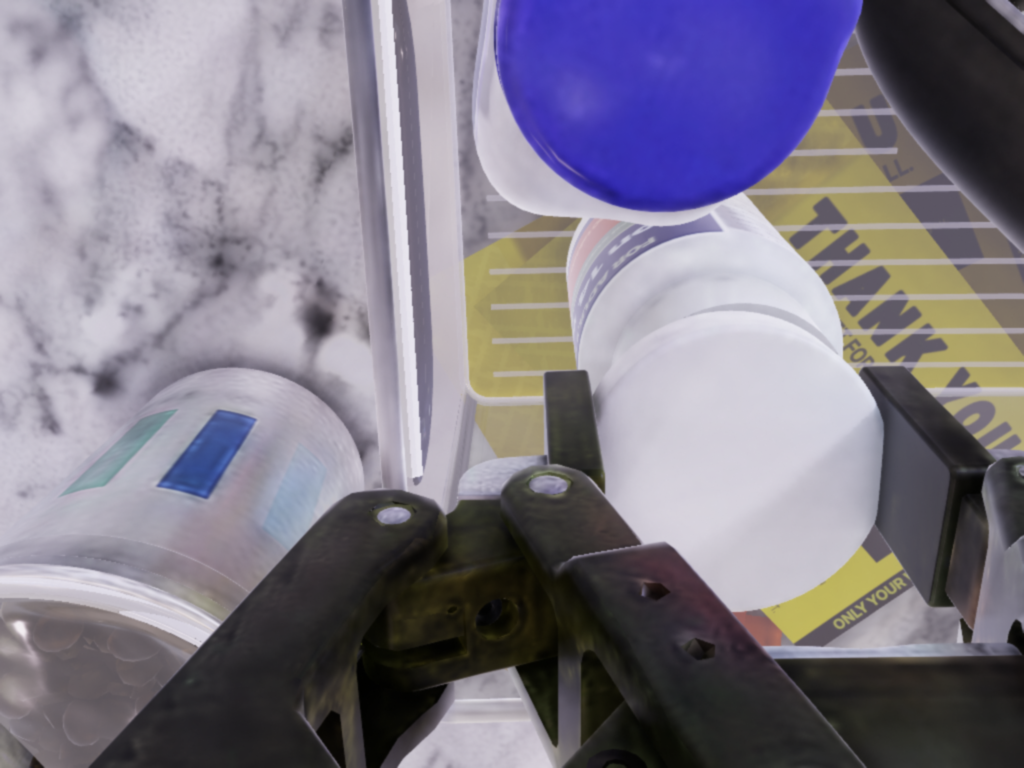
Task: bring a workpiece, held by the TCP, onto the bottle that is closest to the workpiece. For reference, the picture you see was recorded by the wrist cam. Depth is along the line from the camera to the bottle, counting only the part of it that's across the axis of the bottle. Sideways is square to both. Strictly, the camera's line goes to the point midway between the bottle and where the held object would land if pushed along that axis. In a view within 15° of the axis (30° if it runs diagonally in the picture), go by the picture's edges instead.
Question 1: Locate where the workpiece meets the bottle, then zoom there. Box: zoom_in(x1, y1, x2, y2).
zoom_in(440, 50, 1000, 610)
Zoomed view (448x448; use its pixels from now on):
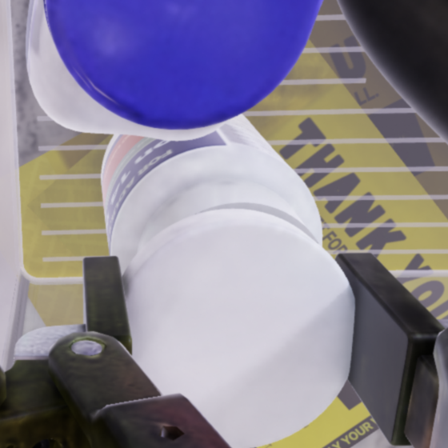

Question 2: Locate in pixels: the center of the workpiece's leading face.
(226, 321)

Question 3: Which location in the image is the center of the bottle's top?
(235, 290)

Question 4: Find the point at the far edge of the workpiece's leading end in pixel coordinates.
(266, 418)

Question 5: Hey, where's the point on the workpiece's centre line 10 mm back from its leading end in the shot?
(235, 339)

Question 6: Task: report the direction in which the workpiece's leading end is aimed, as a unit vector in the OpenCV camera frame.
[0.02, -0.27, 0.96]

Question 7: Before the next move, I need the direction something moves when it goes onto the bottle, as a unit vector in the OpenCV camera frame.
[0.01, -0.40, 0.92]

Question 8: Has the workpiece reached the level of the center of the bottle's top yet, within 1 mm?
no

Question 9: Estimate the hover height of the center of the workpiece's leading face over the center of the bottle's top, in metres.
0.0161 m

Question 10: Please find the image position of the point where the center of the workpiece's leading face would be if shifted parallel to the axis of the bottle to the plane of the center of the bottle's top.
(213, 287)

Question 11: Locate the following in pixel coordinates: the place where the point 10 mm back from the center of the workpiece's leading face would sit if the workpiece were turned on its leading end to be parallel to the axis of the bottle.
(235, 345)

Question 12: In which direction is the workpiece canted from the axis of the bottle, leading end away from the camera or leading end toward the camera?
away

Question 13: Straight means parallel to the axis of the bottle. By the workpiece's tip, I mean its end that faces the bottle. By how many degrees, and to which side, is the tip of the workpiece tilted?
3° to the left

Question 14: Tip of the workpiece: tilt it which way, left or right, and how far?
3° to the right

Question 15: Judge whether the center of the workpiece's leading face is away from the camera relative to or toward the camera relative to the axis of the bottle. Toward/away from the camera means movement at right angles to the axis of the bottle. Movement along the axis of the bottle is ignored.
toward

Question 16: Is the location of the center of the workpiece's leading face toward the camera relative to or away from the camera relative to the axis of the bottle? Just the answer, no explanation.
toward
